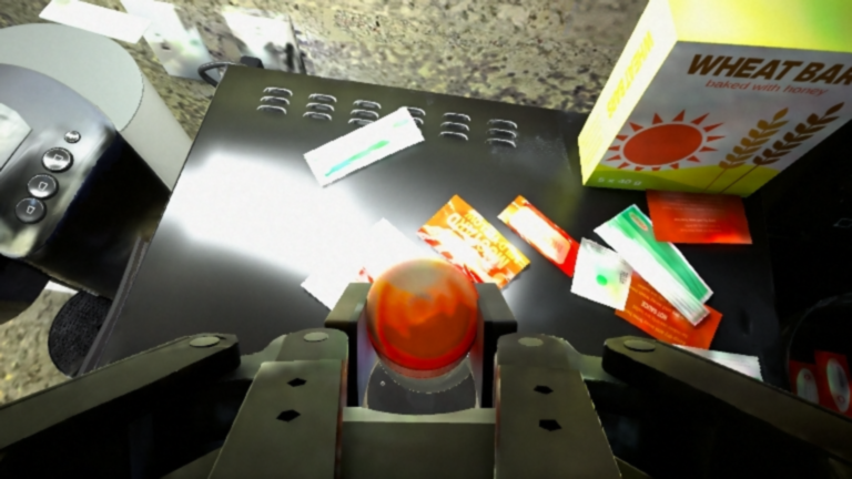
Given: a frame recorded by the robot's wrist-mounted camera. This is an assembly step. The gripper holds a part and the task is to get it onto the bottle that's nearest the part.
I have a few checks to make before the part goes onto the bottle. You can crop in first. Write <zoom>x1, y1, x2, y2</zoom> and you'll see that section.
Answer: <zoom>370, 230, 570, 430</zoom>
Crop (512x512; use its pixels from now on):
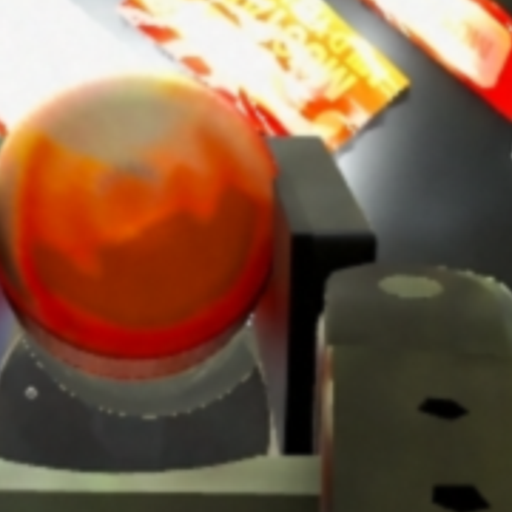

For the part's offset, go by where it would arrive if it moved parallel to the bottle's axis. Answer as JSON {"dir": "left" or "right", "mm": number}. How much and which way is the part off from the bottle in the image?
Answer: {"dir": "left", "mm": 2}

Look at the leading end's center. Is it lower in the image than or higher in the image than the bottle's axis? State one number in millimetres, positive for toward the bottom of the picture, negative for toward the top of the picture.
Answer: 0

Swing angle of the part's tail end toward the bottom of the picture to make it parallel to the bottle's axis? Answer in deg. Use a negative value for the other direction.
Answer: -3

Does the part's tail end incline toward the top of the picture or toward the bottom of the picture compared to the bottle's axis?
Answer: down

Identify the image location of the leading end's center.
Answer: [132, 239]

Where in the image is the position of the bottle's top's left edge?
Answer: [7, 270]

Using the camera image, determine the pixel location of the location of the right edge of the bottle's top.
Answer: [289, 271]

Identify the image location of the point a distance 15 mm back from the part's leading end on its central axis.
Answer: [135, 208]

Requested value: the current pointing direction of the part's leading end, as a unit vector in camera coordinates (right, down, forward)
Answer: [-0.02, 0.36, 0.93]

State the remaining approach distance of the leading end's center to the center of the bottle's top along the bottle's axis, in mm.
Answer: Hard to tell from nearly end-on: about 10 to 26 mm. A look from the side would help.

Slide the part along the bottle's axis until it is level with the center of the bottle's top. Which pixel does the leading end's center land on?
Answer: [131, 269]

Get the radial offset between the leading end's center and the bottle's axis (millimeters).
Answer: 2 mm
